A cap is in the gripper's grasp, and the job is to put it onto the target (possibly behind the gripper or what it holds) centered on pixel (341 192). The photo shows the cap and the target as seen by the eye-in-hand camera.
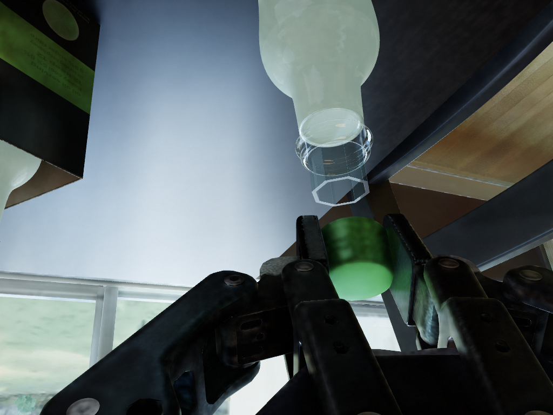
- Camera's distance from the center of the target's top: 17.1 cm
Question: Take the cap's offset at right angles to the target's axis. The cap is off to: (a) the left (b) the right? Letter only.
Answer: b
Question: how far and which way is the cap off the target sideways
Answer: 0.9 mm right
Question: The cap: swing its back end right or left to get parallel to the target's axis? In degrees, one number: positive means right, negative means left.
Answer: 0
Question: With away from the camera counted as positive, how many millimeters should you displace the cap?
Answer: -9.8 mm
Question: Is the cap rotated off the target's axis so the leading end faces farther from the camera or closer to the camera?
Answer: Farther
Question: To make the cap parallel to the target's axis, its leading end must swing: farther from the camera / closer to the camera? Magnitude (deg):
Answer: Closer, 14°
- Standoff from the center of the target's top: 13.6 mm
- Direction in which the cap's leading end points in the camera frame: [-0.02, -0.74, 0.67]
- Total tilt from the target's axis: 14°
